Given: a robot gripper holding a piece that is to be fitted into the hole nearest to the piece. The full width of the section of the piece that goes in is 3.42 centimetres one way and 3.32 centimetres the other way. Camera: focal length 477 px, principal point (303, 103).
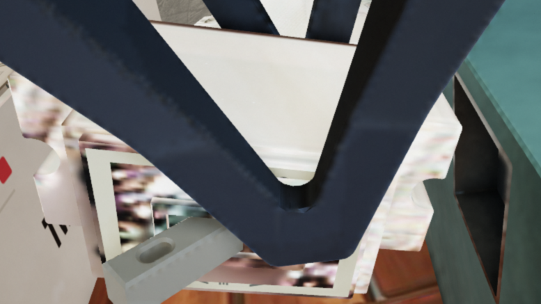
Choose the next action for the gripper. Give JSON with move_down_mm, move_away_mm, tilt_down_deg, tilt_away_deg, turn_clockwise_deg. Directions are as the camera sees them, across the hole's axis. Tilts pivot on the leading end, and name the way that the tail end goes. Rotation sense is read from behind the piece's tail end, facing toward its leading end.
{"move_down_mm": 8.3, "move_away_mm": -5.5, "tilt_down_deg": 11, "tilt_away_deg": 11, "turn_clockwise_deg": 0}
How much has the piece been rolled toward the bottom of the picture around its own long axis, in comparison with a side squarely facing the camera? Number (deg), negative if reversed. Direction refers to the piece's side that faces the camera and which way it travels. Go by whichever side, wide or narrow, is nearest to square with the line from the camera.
+34.4
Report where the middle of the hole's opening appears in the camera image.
(475, 181)
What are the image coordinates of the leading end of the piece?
(423, 149)
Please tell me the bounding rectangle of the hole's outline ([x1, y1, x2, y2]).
[454, 73, 508, 303]
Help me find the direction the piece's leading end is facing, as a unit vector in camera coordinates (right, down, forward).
[0.99, 0.09, 0.07]
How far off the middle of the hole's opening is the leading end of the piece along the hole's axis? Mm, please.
9 mm
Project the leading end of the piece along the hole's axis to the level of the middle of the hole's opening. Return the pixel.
(462, 144)
